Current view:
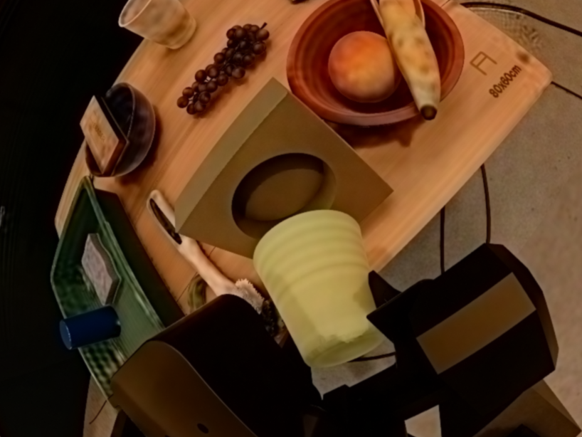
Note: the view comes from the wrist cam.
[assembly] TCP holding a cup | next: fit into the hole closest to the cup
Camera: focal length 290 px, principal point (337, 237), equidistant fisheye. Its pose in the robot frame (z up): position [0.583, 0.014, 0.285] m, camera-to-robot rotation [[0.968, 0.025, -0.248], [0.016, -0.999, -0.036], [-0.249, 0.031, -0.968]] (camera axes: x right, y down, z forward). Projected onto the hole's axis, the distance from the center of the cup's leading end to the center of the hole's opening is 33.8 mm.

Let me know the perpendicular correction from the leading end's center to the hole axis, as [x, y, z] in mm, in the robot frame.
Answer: [1.2, 12.9, 16.1]
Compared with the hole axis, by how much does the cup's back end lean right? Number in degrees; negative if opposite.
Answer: -5
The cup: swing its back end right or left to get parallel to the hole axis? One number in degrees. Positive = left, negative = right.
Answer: -5
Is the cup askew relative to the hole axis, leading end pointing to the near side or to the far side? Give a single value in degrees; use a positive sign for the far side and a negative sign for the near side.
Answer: -1
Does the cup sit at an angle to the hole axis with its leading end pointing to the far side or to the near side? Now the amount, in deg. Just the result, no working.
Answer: Near side, 1°
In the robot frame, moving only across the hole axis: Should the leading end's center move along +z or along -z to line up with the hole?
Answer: +z
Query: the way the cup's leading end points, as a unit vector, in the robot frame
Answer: [-0.50, 0.70, -0.50]
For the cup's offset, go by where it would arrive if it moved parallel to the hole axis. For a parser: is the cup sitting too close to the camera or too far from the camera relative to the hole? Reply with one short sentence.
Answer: It is too far from the camera.
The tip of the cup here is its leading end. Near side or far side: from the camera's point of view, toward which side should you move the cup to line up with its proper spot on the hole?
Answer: Near side
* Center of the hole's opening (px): (286, 201)
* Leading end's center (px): (308, 250)
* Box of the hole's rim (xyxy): [231, 152, 336, 240]
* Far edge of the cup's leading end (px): (321, 276)
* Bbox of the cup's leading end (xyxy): [252, 209, 360, 283]
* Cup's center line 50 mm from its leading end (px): (332, 311)
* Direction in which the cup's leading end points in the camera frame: [-0.35, -0.73, 0.58]
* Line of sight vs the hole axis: 43°
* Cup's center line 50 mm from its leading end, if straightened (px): (338, 308)
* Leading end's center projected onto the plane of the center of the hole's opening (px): (293, 219)
